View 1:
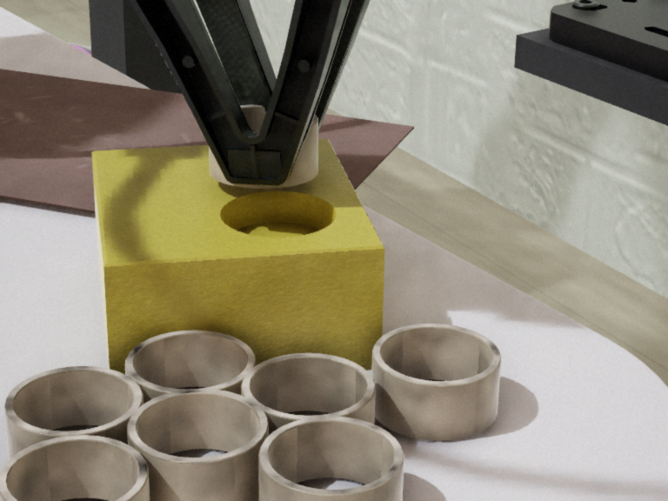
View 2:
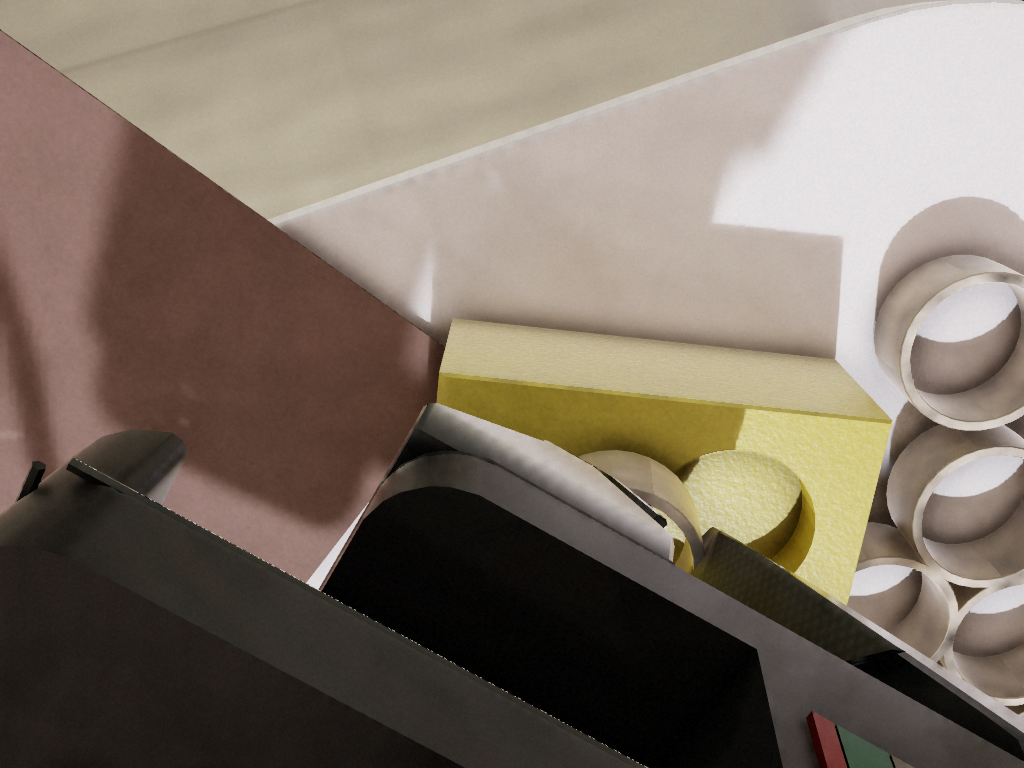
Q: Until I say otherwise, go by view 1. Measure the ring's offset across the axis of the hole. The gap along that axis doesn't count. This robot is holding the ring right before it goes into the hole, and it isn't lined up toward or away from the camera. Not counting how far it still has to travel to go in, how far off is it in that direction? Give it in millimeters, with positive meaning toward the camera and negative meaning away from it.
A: -17.9 mm

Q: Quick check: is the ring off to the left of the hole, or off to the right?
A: It's off to the left.

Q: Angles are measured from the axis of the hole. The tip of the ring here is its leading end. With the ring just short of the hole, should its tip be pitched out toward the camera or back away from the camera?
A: Back away from the camera
